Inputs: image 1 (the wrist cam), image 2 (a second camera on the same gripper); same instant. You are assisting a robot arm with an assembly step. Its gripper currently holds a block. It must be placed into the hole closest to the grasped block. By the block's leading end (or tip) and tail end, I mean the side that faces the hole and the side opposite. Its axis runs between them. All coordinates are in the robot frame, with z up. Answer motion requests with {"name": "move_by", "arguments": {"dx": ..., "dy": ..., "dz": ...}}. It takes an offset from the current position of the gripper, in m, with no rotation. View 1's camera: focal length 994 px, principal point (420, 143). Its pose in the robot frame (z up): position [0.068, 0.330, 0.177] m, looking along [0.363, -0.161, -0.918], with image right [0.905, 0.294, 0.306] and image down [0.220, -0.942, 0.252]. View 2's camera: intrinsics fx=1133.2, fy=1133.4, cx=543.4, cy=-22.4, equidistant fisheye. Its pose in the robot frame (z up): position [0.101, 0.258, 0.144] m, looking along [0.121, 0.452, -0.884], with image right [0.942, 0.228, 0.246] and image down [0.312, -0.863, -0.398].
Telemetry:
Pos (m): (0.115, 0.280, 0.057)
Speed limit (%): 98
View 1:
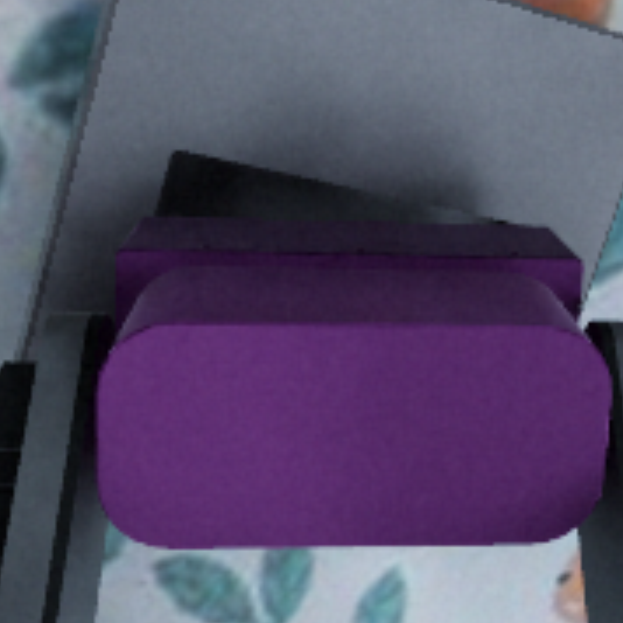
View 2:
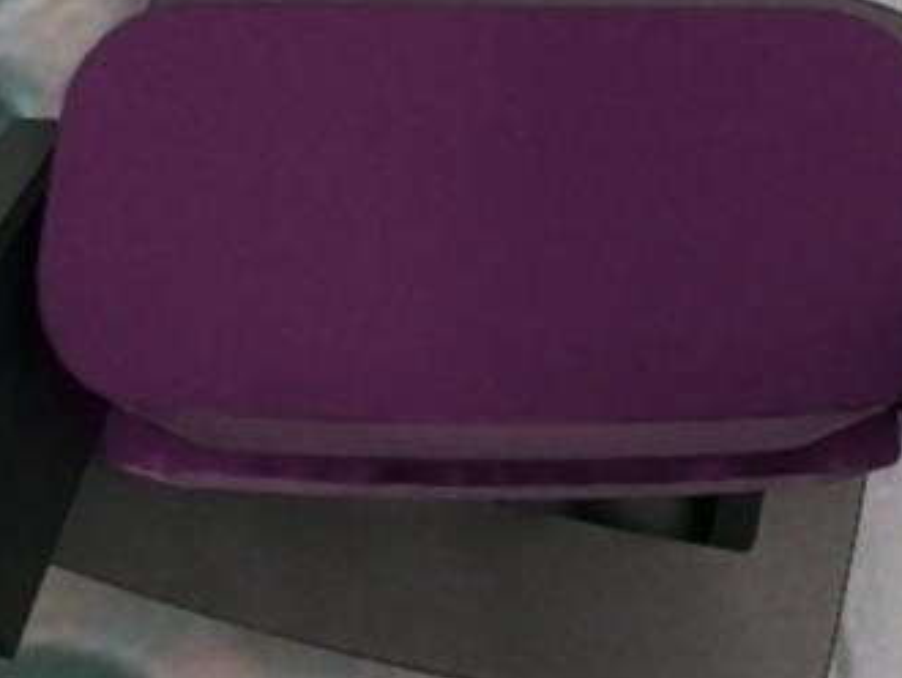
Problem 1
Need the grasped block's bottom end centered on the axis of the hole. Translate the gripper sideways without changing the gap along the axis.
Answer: {"name": "move_by", "arguments": {"dx": 0.002, "dy": 0.001, "dz": 0.000}}
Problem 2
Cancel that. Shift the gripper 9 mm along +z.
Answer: {"name": "move_by", "arguments": {"dx": 0.000, "dy": 0.000, "dz": 0.009}}
